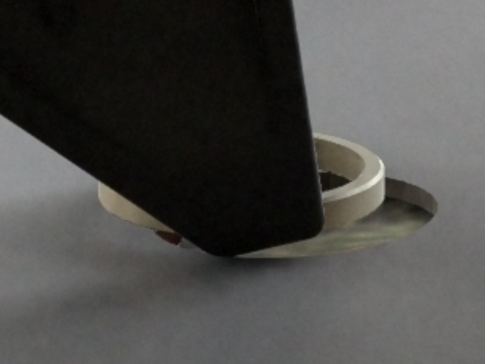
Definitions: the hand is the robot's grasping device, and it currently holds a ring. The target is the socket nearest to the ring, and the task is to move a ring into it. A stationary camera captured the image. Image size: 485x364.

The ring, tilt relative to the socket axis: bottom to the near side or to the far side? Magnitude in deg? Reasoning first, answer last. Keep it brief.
If it were straight, the ring would be seen about 73° from end-on
It's seen about 73° from end-on
Its top leans 73 - 73 = 0°
So: 0 degrees
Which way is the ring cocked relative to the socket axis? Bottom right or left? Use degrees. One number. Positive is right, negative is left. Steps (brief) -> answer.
Bottom at [241, 196]
10 mm back along its center line: [240, 105]
If it were straight, that would be at [235, 106]
The difference has a component of 5.3 px right
At about 9.43 px/mm, that's 5.3 / 9.43 = 0.6 mm
Its top leans asin(0.6 / 10) = 3° that way, so its bottom points left
So: -3
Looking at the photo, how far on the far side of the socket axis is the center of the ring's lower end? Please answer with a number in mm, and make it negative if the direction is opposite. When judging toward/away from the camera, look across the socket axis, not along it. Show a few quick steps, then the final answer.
Bottom at [241, 196], socket at [294, 213]
Gap along the axis ≈ 1.6 mm
Pushed straight in, it lands at [242, 210]
Its miss has a component of 6.6 px to the far side
Scale that way ≈ 2.75 px/mm
Offset = 6.6 / 2.75 = 2.4 mm
So: +2.4
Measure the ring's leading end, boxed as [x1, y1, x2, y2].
[98, 156, 384, 238]
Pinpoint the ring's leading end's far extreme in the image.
[239, 156]
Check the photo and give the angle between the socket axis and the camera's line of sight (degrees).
73 degrees
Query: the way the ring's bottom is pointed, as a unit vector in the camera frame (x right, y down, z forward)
[0.01, 0.97, 0.25]
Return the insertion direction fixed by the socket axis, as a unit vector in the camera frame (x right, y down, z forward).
[0.07, 0.97, 0.25]
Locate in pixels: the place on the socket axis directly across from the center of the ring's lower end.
[293, 199]
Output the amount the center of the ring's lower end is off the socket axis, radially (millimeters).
6.0 mm
